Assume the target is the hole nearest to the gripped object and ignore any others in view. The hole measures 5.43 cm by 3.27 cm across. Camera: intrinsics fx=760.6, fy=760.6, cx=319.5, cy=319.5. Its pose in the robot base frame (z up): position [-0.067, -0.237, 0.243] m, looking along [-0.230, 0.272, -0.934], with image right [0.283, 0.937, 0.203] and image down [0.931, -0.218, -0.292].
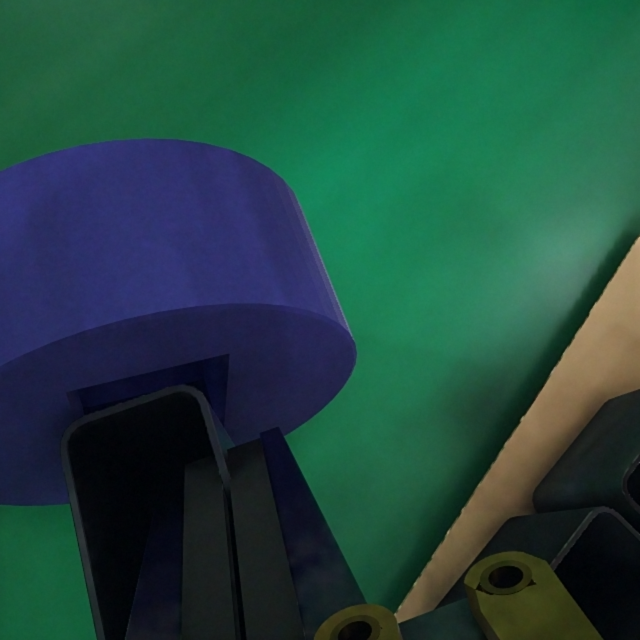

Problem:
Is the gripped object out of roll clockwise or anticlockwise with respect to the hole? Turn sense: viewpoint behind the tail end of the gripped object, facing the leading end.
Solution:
Anticlockwise
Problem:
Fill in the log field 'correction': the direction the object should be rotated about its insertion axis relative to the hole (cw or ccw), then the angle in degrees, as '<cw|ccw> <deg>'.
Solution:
cw 12
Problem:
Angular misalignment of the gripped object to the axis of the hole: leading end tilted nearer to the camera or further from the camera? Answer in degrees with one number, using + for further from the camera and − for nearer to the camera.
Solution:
-1
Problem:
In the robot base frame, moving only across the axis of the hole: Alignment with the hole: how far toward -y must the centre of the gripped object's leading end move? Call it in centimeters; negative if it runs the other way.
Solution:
0.01
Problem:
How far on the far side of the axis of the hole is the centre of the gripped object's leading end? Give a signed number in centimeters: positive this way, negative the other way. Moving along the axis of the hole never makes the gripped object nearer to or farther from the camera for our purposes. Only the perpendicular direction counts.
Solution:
0.32
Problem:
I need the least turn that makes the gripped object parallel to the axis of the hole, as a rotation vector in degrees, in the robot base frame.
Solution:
[0, -1, 0]
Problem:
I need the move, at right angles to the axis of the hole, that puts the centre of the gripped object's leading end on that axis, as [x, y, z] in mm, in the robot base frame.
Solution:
[-0.7, -0.1, 3.1]
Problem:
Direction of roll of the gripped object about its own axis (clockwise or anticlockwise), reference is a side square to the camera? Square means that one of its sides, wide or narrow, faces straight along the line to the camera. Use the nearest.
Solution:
Anticlockwise
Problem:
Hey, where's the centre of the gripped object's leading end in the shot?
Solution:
[159, 435]
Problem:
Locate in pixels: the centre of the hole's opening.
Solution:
[156, 422]
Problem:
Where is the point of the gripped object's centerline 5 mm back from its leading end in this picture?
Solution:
[165, 455]
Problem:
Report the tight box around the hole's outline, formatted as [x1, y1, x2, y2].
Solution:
[65, 353, 229, 478]
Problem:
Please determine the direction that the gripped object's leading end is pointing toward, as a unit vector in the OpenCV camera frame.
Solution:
[-0.32, -0.85, 0.41]
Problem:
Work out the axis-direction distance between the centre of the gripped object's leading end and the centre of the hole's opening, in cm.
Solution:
0.20
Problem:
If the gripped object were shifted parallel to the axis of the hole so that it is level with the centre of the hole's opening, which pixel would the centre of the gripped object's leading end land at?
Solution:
[157, 427]
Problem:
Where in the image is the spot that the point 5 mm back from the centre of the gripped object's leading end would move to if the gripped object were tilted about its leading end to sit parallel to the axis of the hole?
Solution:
[164, 455]
